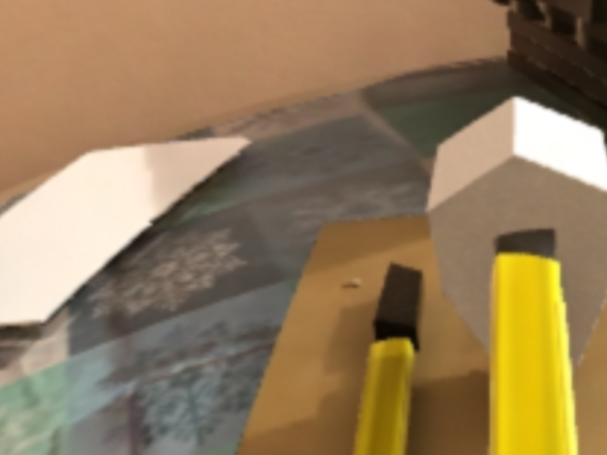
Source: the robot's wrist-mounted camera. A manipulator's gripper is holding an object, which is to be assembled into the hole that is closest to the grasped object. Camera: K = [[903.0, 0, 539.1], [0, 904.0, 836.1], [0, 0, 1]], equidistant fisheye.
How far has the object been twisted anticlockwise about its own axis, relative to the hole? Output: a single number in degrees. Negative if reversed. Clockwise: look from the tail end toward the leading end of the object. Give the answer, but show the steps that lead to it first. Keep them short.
Across its leading end, its midline runs from (494, 263) to (557, 271)
Matched to the hole, that would run from (493, 270) to (557, 264)
So it's rolled about 16° clockwise
So: -16
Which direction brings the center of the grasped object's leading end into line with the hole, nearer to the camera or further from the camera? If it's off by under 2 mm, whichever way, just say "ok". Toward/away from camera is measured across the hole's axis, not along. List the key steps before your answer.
Leading end at (525, 267), hole at (525, 245)
Gap along the axis ≈ 26.8 mm
Pushed straight in, it lands at (524, 214)
Its miss has a component of 30.7 px nearer to the camera
Scale that way ≈ 3.68 px/mm
Offset = 30.7 / 3.68 = 8.3 mm
So: further
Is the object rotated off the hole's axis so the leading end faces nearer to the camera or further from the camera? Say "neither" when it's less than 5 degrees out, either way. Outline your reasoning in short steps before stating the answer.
If it were straight, the object would be seen about 28° from end-on
It's seen about 37° from end-on
Its tail end leans 37 - 28 = 9° further from the camera, so its leading end points nearer to the camera
So: nearer
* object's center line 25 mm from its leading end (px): (527, 345)
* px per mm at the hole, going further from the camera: 3.6
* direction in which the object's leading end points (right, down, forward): [-0.02, -0.96, 0.28]
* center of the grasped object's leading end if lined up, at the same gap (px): (526, 300)
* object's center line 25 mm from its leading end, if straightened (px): (527, 329)
